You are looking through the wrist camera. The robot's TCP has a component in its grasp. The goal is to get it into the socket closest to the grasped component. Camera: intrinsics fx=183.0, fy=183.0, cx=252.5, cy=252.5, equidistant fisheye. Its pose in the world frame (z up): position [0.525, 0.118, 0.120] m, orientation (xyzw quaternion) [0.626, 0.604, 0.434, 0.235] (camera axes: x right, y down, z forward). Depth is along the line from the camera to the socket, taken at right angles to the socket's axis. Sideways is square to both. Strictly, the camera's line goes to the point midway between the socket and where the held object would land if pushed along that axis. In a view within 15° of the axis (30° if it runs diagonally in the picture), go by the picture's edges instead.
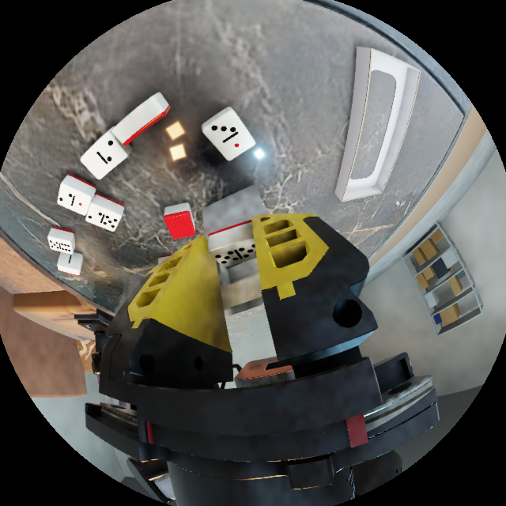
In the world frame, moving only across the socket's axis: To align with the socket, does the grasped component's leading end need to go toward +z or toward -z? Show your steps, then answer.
Move to the right ≈ -3.7 mm, along [-0.39, 0.85, -0.36]
Move further from the camera ≈ -6.4 mm, along [0.15, -0.33, -0.93]
z: -3.7 × -0.36 + -6.4 × -0.93 = 7.3 mm
Answer: +z
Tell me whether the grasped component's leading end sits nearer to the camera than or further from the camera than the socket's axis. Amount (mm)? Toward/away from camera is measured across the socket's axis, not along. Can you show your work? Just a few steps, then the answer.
Leading end at [243, 253], socket at [244, 264]
Gap along the axis ≈ 0.7 mm
Pushed straight in, it lands at [243, 253]
Its miss has a component of 8.6 px further from the camera
Scale that way ≈ 1.34 px/mm
Offset = 8.6 / 1.34 = 6.4 mm
Answer: further, 6.4 mm
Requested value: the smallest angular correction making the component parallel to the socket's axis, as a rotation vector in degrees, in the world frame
[0, 1, 2]
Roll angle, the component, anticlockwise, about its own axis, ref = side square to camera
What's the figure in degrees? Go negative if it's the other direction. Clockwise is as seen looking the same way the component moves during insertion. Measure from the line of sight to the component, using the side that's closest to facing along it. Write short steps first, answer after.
Across its leading end, its midline runs from [223, 259] to [265, 247]
Square to the camera, that would run from [225, 266] to [261, 240]
So it's rolled about 23° clockwise
Answer: -23
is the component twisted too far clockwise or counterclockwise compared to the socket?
clockwise
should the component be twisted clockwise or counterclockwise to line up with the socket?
counterclockwise
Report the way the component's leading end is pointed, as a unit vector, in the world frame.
[0.92, 0.40, 0.02]
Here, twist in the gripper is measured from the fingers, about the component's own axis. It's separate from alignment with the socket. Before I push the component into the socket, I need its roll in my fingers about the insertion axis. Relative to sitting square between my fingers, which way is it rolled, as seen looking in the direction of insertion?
Clockwise
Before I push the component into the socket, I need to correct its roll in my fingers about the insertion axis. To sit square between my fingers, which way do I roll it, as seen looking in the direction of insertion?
Counterclockwise
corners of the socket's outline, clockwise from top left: [218, 262], [265, 242], [274, 266], [223, 286]
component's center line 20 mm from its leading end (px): [231, 236]
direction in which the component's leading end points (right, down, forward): [0.29, 0.46, 0.84]
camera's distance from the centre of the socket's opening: 11.3 cm
